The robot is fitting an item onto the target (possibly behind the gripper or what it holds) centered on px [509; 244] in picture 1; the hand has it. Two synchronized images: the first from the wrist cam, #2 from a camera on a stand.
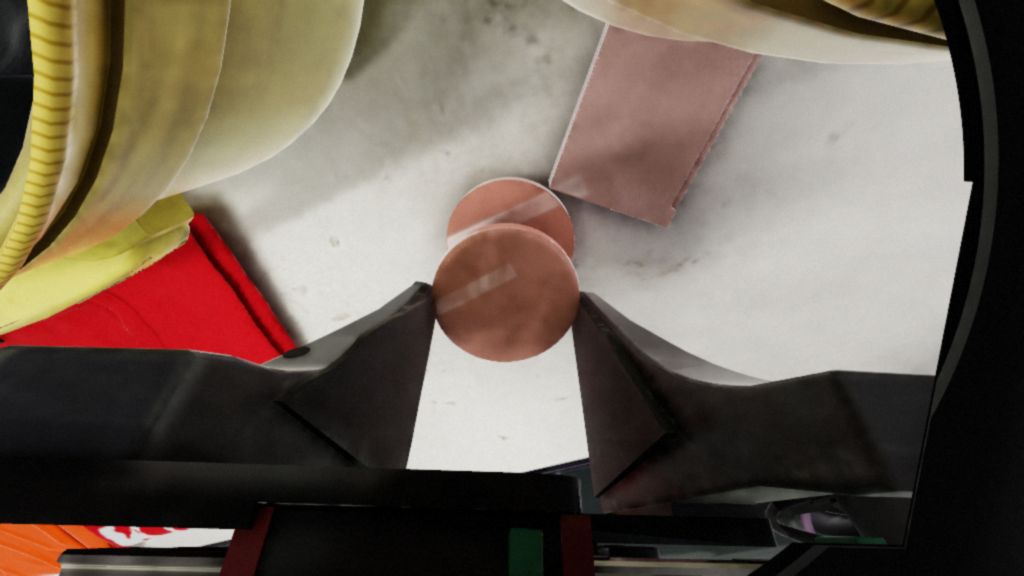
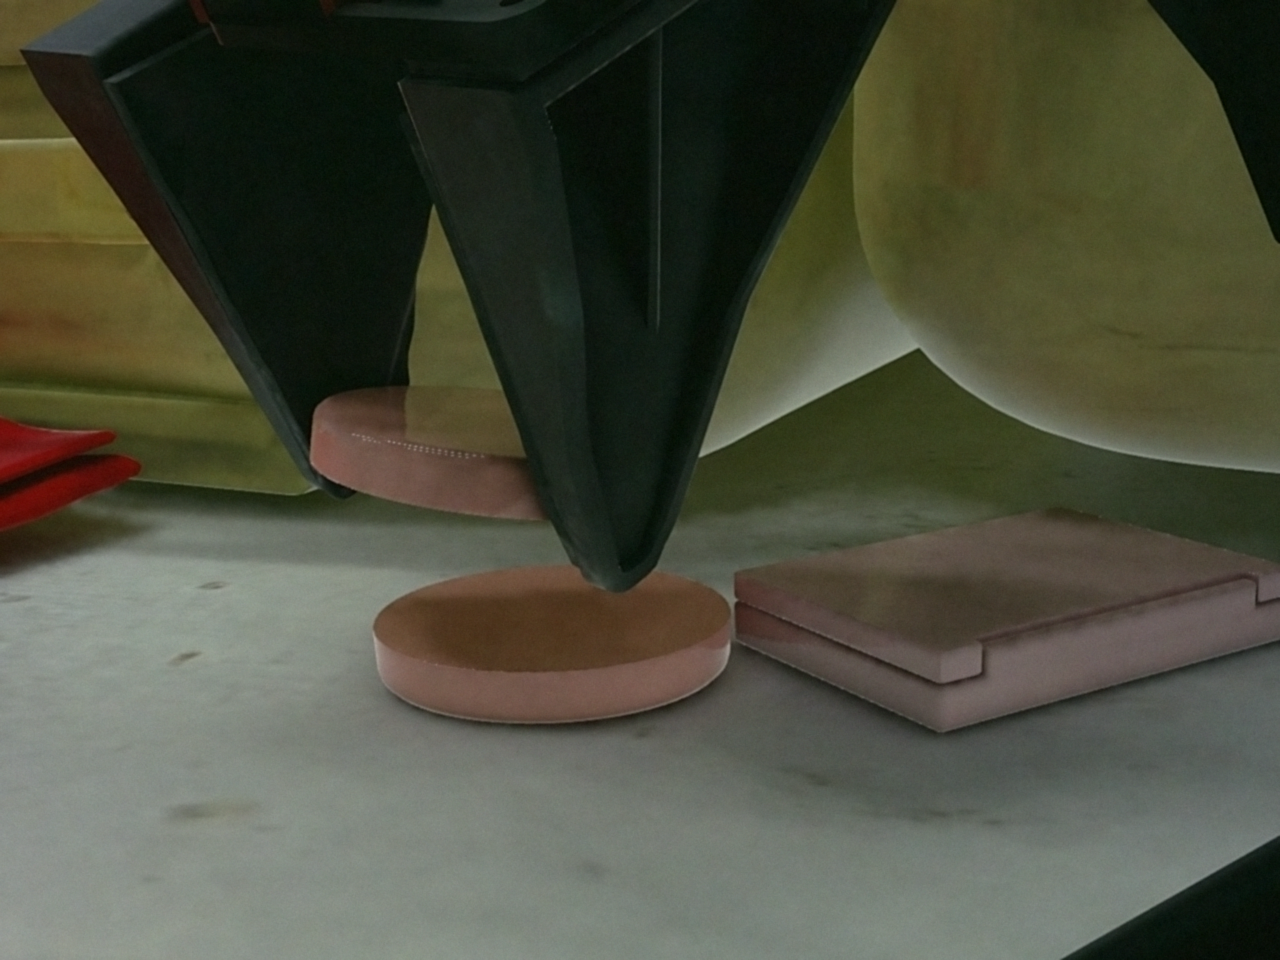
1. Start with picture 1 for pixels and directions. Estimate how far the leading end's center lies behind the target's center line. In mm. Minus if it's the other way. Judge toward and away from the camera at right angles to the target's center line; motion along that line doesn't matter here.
10
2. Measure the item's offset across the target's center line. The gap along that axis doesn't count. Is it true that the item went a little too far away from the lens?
Yes
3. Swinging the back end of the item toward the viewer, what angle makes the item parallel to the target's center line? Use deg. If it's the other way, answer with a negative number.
-7
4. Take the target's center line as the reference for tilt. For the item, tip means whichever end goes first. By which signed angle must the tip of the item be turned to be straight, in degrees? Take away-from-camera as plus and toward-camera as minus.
-7°
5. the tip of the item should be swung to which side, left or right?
right
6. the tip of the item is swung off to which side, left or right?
left
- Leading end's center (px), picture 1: (505, 292)
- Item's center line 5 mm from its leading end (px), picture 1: (506, 298)
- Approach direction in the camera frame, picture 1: [0.06, -0.50, 0.86]
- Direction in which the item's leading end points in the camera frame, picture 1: [-0.04, -0.41, 0.91]
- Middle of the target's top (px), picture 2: (552, 612)
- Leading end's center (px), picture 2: (499, 473)
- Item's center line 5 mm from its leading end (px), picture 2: (502, 441)
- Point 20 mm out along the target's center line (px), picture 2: (547, 490)
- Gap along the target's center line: 25 mm
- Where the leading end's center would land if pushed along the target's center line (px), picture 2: (506, 628)
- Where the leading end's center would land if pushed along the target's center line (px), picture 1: (509, 265)
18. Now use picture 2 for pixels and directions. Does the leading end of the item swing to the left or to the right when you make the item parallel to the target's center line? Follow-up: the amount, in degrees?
Right, 8°
